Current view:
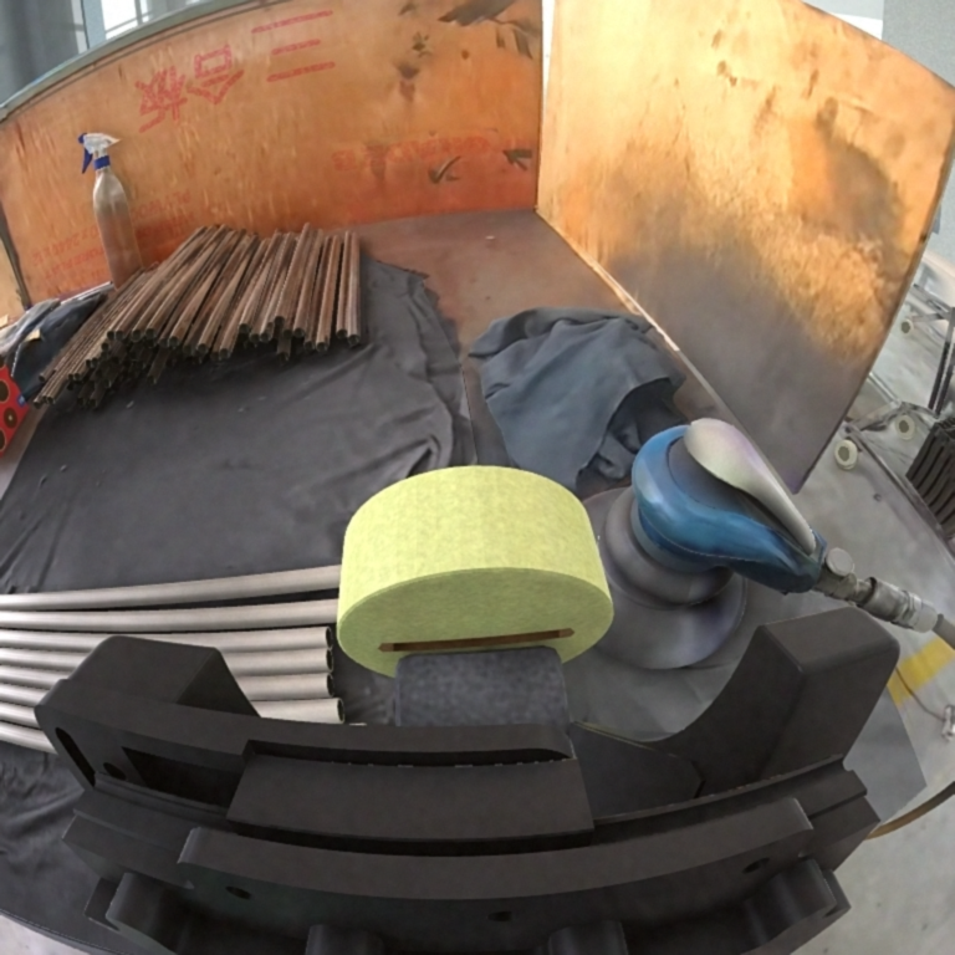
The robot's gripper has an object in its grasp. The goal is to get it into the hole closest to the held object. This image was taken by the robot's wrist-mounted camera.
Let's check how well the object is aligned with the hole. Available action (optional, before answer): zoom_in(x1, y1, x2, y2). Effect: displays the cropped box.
zoom_in(300, 470, 660, 830)
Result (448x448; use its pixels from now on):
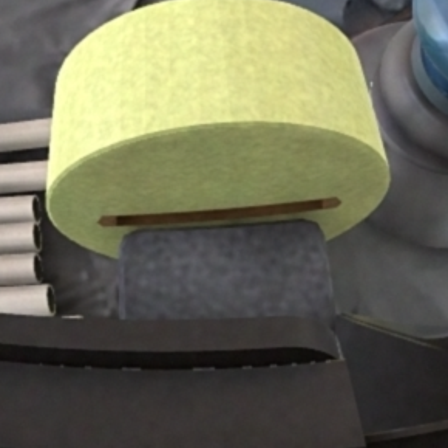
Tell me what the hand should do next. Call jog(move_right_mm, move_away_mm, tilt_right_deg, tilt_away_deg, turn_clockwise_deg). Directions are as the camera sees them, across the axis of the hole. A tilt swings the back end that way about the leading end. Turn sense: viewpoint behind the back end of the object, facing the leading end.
jog(0.1, -6.2, 1, -5, -1)
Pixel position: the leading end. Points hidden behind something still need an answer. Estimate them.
(220, 224)
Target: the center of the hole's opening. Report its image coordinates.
(220, 214)
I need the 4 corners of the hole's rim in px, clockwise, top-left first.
(109, 216), (330, 198), (326, 208), (114, 225)
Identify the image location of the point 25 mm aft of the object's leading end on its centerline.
(227, 308)
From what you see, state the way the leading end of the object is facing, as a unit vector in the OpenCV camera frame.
[-0.07, -0.79, 0.61]
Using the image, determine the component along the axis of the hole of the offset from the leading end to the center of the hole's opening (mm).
0.6 mm
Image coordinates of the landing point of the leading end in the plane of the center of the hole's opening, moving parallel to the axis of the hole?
(220, 222)
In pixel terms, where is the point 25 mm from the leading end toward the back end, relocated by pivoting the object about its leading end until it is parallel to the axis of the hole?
(228, 306)
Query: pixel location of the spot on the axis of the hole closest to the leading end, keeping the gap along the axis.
(220, 216)
